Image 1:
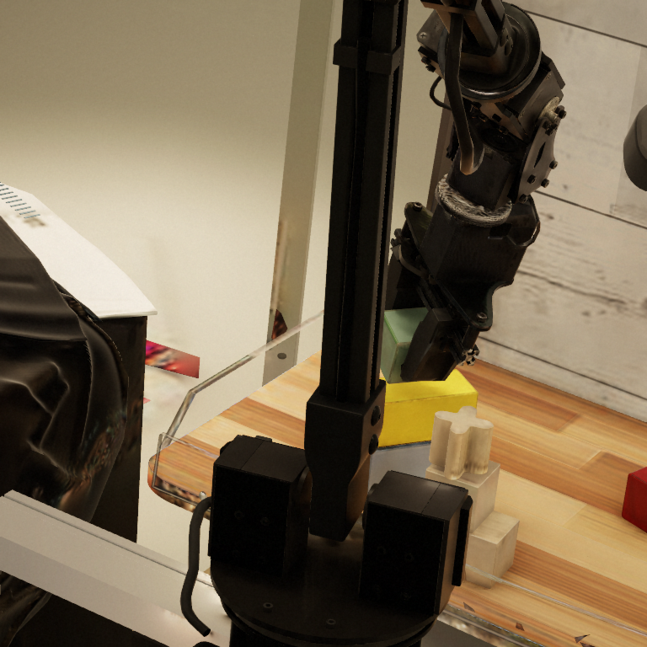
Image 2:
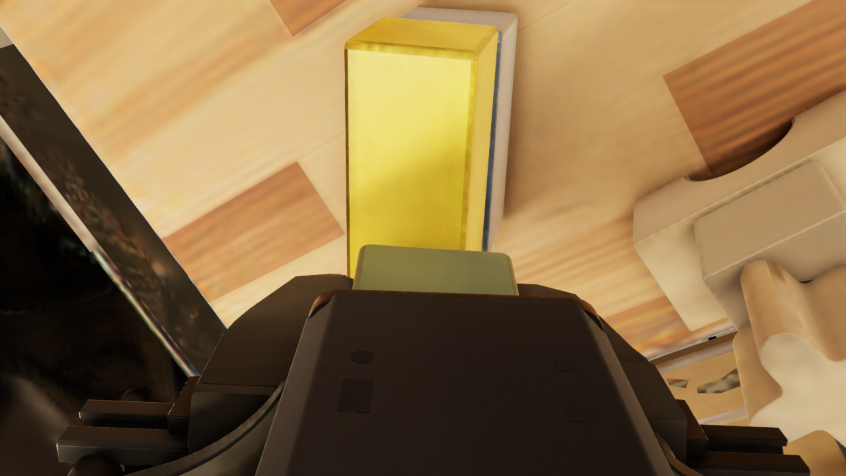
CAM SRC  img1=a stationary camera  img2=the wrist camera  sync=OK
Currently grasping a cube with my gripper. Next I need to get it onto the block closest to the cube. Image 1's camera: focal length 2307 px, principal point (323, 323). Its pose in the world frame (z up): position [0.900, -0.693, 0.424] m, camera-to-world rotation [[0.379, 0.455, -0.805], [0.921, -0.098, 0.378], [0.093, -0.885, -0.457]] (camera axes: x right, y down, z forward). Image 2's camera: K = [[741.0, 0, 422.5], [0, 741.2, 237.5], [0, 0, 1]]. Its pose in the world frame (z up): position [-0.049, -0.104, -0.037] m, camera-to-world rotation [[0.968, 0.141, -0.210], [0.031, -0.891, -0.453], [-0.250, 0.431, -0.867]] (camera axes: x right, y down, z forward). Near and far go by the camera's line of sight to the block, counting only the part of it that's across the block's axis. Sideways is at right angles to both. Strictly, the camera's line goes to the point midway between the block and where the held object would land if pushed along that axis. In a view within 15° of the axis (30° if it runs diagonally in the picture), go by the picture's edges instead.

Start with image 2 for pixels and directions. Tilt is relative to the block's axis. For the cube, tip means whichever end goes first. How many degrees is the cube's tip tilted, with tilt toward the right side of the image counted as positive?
-13.1°
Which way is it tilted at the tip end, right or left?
left
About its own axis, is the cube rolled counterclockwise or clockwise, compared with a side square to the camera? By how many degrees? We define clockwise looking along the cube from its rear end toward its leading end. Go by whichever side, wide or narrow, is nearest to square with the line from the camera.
clockwise, 4.7°
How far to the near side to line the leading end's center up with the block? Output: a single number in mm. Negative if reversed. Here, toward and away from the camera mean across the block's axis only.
11
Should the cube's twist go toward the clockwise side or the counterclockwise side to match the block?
counterclockwise
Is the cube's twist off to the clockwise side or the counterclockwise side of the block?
clockwise
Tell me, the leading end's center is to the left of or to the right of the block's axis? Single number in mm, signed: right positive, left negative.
18
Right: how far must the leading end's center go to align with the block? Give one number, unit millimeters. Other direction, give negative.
-18
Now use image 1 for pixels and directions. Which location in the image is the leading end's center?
(403, 365)
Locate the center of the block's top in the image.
(419, 385)
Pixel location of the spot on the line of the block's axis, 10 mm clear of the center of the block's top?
(421, 369)
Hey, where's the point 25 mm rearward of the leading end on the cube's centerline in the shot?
(412, 330)
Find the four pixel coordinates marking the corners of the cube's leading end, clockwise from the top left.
(370, 349), (419, 344), (437, 381), (387, 385)
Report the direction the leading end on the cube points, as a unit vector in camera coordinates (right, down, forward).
[-0.17, 0.74, 0.64]
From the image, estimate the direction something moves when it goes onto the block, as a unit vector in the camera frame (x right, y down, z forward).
[-0.09, 0.88, 0.46]
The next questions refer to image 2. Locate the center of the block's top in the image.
(404, 184)
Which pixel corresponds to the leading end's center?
(430, 309)
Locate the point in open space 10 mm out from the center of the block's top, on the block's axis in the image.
(391, 202)
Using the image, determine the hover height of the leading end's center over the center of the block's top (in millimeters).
21 mm
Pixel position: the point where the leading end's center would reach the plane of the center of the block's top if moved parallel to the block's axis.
(452, 261)
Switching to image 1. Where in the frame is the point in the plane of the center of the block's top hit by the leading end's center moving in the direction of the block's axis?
(399, 399)
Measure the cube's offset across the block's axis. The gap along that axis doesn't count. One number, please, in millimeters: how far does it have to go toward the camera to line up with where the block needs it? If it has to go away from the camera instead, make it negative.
-18 mm
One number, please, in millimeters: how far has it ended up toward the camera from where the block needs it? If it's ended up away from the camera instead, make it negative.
+18 mm
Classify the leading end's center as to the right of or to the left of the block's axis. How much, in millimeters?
left, 10 mm
